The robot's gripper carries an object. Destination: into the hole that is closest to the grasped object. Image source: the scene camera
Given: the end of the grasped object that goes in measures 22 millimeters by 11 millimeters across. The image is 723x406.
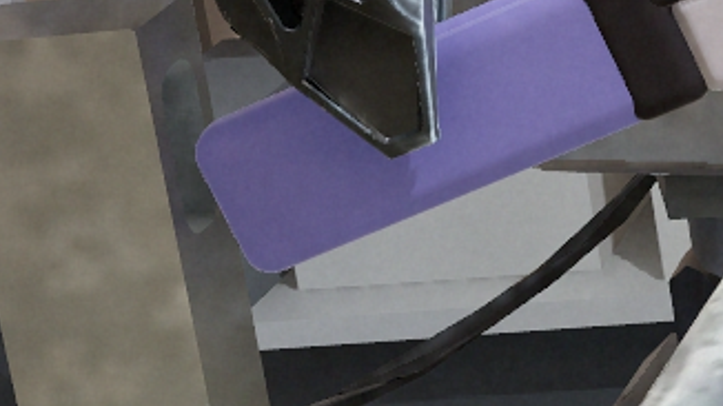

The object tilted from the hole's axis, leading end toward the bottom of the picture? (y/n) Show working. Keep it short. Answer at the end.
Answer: Leading end at (225,205)
50 mm back along its center line: (553,66)
If it were straight, that would be at (579,179)
The difference has a component of 114.7 px toward the top of the picture
At about 7.62 px/mm, that's 114.7 / 7.62 = 15.1 mm
Its tail end leans asin(15.1 / 50) = 18° that way, so its leading end points toward the bottom of the picture
Answer: yes

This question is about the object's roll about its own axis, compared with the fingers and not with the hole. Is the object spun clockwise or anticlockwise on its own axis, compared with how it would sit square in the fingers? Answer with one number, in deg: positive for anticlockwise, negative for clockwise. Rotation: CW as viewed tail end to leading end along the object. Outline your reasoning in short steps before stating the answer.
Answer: Across its leading end, its midline runs from (191,140) to (258,270)
Square in the fingers, that would run from (192,139) to (258,270)
So it's rolled about 2° anticlockwise
Answer: 2

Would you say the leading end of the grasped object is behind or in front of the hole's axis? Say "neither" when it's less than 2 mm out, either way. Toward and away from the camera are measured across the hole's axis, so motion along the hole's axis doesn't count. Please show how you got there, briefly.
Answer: Leading end at (225,205), hole at (190,146)
Gap along the axis ≈ 6.6 mm
Pushed straight in, it lands at (180,209)
Its miss has a component of 14.7 px toward the viewer
Scale that way ≈ 2.81 px/mm
Offset = 14.7 / 2.81 = 5.2 mm
Answer: in front

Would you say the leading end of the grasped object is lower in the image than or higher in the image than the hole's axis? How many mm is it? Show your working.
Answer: Leading end at (225,205), hole at (190,146)
Gap along the axis ≈ 6.6 mm
Pushed straight in, it lands at (180,209)
Its miss has a component of 61.9 px toward the bottom of the picture
Scale that way ≈ 7.32 px/mm
Offset = 61.9 / 7.32 = 8.5 mm
Answer: 8.5 mm lower

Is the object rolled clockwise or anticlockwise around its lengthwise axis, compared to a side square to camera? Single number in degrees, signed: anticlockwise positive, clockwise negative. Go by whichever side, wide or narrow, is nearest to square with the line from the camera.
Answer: 12

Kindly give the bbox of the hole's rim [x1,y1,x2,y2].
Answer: [162, 59, 216, 232]

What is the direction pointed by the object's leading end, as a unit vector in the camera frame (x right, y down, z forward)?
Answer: [-0.89, 0.36, 0.28]

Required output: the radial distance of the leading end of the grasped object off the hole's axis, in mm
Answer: 9.9
